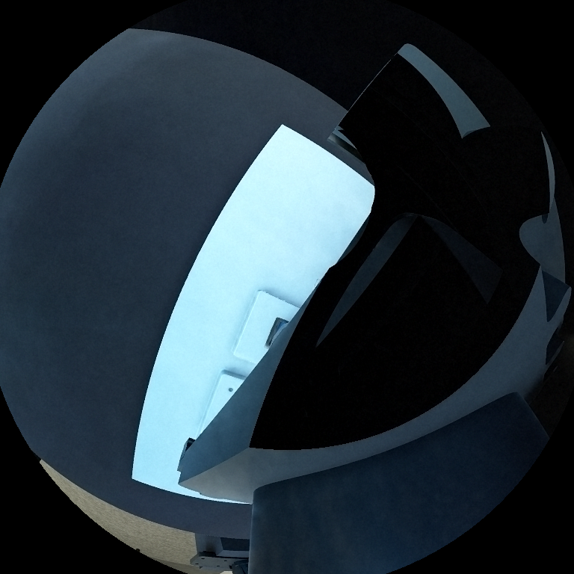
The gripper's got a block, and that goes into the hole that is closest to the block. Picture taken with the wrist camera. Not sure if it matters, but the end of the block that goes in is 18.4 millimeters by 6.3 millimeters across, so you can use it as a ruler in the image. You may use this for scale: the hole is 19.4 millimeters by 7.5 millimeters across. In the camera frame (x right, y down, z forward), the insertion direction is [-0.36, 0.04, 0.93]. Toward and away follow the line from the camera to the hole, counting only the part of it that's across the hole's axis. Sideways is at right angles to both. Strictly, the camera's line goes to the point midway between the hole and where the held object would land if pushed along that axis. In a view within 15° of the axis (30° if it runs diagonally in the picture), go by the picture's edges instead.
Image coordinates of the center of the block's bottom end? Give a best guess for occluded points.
(278, 335)

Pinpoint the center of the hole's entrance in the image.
(277, 334)

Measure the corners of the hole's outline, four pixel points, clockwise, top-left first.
(278, 320), (287, 324), (277, 348), (267, 345)

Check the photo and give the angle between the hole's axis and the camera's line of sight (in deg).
21

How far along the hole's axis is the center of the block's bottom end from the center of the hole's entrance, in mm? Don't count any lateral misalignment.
1.5 mm

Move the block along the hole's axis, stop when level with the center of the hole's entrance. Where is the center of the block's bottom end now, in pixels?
(278, 335)

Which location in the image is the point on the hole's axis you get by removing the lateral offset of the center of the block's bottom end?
(278, 335)

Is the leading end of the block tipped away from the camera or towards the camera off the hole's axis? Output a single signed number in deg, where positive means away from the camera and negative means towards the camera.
5

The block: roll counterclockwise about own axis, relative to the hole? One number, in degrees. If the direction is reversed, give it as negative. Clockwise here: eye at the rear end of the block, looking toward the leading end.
-3
